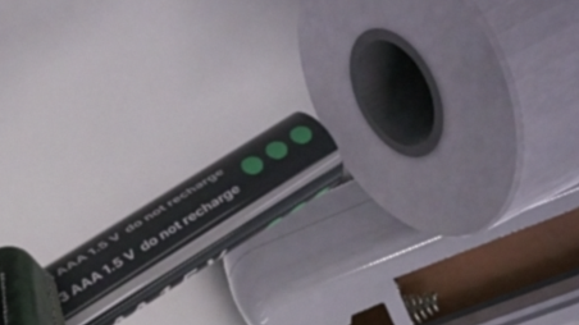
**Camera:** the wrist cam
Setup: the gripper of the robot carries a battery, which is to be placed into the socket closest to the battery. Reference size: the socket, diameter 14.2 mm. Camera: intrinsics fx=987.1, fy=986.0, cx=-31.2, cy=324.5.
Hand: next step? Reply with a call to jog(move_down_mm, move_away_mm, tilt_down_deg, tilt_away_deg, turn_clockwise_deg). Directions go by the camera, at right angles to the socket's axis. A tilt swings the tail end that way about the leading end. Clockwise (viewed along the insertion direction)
jog(-1.5, 2.2, -5, 1, 0)
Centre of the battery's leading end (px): (316, 146)
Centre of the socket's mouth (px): (394, 94)
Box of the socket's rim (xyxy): [357, 39, 434, 146]
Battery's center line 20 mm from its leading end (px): (181, 231)
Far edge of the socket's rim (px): (366, 108)
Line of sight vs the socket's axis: 58.6°
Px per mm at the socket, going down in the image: 8.0
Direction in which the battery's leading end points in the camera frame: [0.84, -0.53, 0.11]
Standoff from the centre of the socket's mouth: 0.0132 m
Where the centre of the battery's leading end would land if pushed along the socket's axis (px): (409, 100)
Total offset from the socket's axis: 0.0027 m
